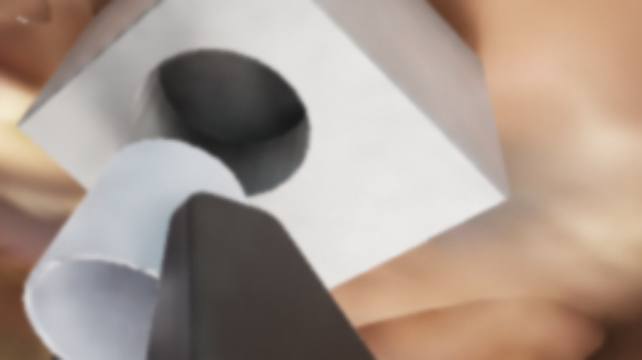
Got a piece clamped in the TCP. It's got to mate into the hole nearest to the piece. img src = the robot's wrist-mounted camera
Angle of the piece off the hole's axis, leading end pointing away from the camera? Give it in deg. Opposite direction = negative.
-4.7

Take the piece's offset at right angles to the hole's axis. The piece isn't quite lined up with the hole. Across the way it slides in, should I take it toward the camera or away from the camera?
toward

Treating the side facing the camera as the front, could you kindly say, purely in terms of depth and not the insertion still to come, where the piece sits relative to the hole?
Behind it

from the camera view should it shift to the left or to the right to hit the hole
to the right

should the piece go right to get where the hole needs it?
yes
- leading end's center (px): (175, 195)
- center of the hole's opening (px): (219, 126)
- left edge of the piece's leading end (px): (105, 168)
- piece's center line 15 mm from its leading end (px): (136, 294)
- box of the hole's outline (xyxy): [133, 48, 311, 198]
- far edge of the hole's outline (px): (197, 191)
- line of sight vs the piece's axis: 47.6°
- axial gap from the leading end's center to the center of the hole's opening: 5.2 mm
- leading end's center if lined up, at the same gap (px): (211, 152)
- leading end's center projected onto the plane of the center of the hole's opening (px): (185, 168)
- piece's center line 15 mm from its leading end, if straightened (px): (141, 289)
